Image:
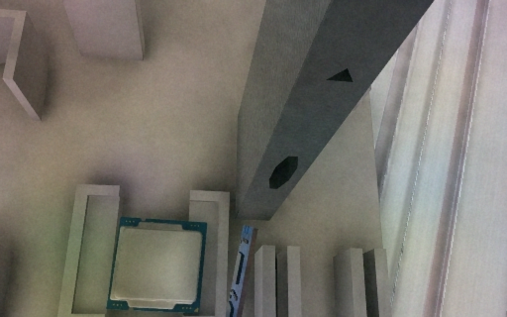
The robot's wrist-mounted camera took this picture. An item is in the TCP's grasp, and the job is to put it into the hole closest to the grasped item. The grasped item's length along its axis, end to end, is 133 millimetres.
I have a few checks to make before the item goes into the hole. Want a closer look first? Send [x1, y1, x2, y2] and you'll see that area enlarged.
[150, 77, 390, 317]
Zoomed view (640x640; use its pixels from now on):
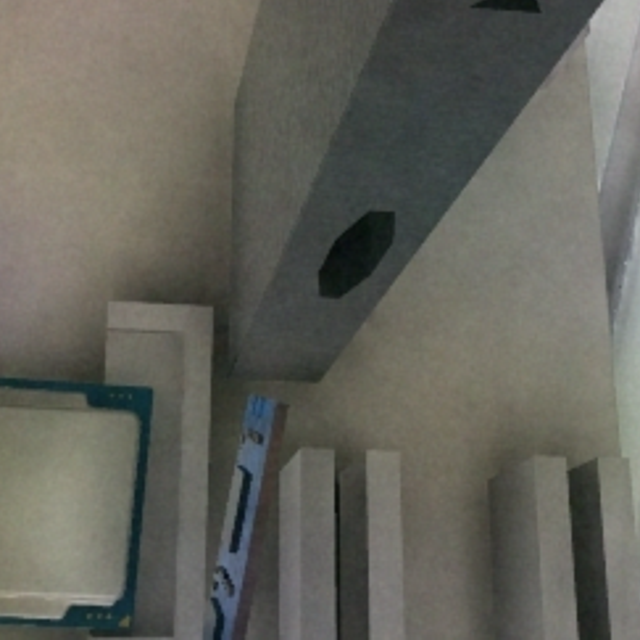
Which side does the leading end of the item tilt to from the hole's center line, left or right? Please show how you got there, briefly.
Leading end at [266, 399]
20 mm back along its center line: [232, 580]
If it were straight, that would be at [264, 585]
The difference has a component of 33.8 px left
At about 9.25 px/mm, that's 33.8 / 9.25 = 3.7 mm
Its rear end leans asin(3.7 / 20) = 11° that way, so its leading end points right
Answer: Right
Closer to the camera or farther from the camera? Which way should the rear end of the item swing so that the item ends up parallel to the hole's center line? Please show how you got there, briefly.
If it were straight, the item would be seen about 78° from end-on
It's seen about 91° from end-on
Its rear end leans 91 - 78 = 13° farther from the camera, so its leading end points closer to the camera
Answer: Closer
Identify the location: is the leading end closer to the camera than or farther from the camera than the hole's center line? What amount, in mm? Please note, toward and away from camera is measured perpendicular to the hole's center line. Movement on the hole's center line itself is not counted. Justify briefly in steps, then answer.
Leading end at [266, 399], hole at [353, 258]
Gap along the axis ≈ 19.5 mm
Pushed straight in, it lands at [269, 234]
Its miss has a component of 24.3 px closer to the camera
Scale that way ≈ 2.73 px/mm
Offset = 24.3 / 2.73 = 8.9 mm
Answer: 8.9 mm closer
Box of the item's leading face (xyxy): [248, 394, 289, 404]
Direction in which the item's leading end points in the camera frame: [0.19, -0.97, 0.13]
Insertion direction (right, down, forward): [0.01, -0.94, 0.35]
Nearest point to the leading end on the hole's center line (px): [355, 415]
